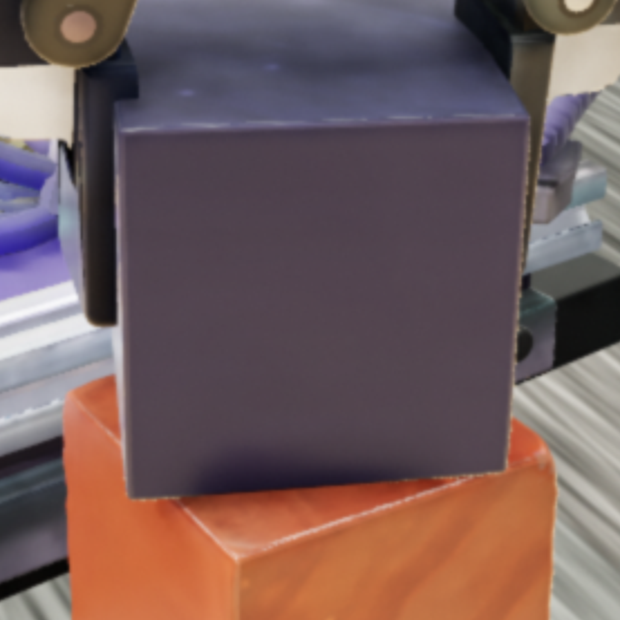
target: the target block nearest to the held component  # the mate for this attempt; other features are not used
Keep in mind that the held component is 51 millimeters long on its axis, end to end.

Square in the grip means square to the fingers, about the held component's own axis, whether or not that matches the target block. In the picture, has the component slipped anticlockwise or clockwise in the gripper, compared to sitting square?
clockwise
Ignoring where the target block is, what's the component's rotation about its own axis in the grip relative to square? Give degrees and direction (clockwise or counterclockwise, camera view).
7° clockwise
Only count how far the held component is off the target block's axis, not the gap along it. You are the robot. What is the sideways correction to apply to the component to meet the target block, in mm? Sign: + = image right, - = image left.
+1 mm
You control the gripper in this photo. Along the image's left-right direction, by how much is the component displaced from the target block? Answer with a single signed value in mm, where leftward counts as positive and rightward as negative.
+1 mm
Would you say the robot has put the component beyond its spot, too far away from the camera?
Yes
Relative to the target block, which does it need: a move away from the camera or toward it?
toward
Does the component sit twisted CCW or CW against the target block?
It sits twisted 24° CW.
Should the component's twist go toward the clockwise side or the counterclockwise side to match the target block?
counterclockwise
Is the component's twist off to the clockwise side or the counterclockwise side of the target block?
clockwise
